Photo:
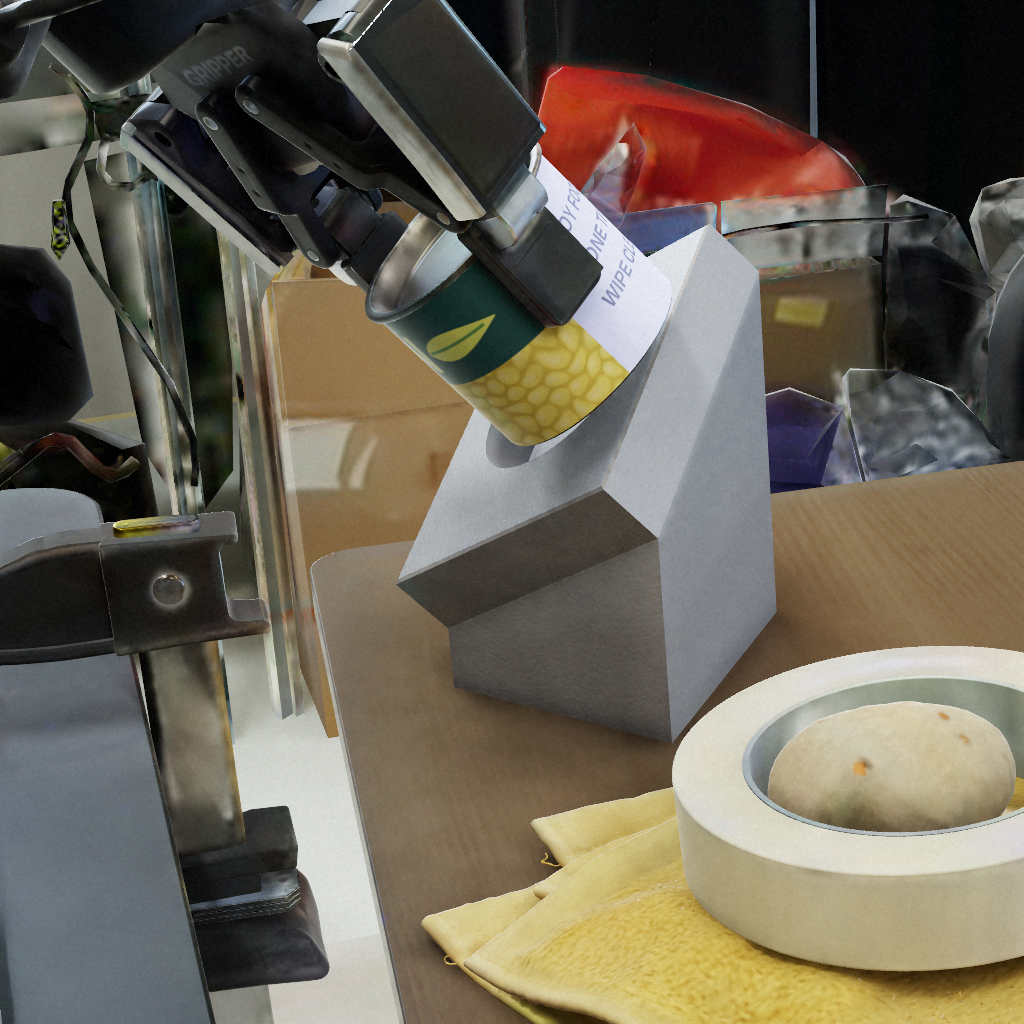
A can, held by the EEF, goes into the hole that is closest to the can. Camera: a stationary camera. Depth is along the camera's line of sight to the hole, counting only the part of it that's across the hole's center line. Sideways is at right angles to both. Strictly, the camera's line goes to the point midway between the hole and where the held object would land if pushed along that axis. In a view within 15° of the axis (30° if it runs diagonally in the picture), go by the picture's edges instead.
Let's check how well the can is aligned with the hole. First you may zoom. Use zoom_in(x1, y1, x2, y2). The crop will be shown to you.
zoom_in(410, 90, 900, 580)
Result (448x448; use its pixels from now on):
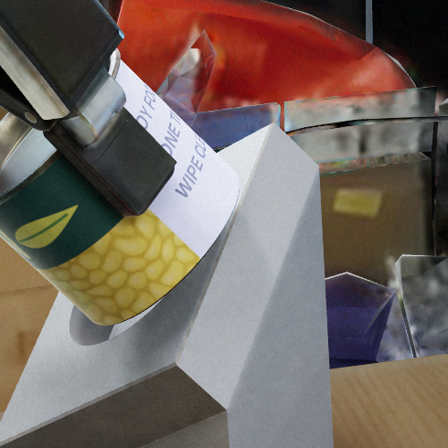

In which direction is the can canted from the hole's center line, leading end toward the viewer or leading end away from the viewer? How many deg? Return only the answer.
toward, 1°

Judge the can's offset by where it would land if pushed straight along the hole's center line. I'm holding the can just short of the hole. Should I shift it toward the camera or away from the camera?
I should shift it away from the camera.

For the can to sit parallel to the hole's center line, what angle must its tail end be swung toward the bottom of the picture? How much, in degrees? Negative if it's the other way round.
1
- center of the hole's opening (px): (140, 267)
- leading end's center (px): (163, 247)
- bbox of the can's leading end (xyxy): [89, 169, 240, 326]
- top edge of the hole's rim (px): (207, 194)
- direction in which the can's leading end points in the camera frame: [0.69, 0.63, 0.37]
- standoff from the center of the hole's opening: 13.0 mm
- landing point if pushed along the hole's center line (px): (192, 273)
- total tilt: 1°
